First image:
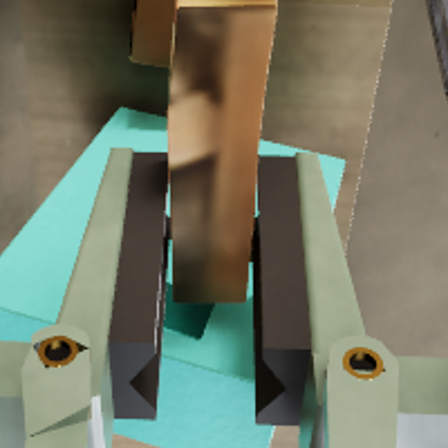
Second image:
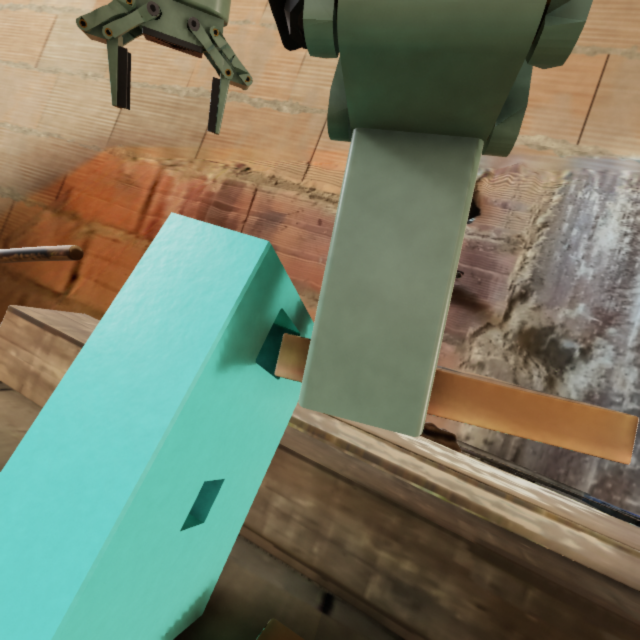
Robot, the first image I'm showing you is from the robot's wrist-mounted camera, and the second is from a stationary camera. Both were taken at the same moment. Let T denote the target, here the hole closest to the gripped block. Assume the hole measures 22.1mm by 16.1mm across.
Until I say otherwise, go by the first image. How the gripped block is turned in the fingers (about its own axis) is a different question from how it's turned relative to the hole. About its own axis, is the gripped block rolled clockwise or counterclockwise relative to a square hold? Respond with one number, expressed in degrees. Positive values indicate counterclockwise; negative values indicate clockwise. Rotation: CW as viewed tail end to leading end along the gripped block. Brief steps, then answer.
Across its leading end, its midline runs from (172, 287) to (245, 289)
Square in the fingers, that would run from (172, 286) to (245, 289)
So it's rolled about 1° counterclockwise
=> 1
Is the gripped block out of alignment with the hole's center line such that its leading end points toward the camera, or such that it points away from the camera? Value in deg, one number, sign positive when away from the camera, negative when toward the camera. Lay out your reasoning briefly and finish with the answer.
If it were straight, the gripped block would be seen about 51° from end-on
It's seen about 43° from end-on
Its tail end leans 51 - 43 = 8° toward the camera, so its leading end points away from the camera
=> 8
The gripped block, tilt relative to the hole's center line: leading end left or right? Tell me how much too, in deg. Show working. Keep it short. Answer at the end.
Leading end at (209, 288)
50 mm back along its center line: (216, 99)
If it were straight, that would be at (242, 83)
The difference has a component of 23.4 px left
At about 5.41 px/mm, that's 23.4 / 5.41 = 4.3 mm
Its tail end leans asin(4.3 / 50) = 5° that way, so its leading end points right
=> right, 5 degrees
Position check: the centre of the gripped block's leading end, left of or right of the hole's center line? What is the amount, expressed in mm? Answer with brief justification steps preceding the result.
Leading end at (209, 288), hole at (162, 304)
Gap along the axis ≈ 5.8 mm
Pushed straight in, it lands at (205, 308)
Its miss has a component of 43.3 px right
Scale that way ≈ 4.47 px/mm
Offset = 43.3 / 4.47 = 9.7 mm
=> right, 9.7 mm
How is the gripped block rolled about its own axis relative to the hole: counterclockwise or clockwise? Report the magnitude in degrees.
counterclockwise, 15 degrees
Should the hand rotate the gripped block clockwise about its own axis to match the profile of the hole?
yes
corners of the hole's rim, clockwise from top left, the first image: (128, 271), (218, 296), (200, 341), (103, 313)
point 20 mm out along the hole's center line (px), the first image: (171, 232)
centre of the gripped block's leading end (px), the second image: (284, 353)
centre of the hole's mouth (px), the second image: (280, 346)
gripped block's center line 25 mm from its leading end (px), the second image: (383, 377)
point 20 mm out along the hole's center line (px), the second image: (344, 372)
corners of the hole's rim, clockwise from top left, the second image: (281, 306), (300, 334), (278, 380), (253, 362)
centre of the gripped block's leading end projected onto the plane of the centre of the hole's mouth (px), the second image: (265, 345)
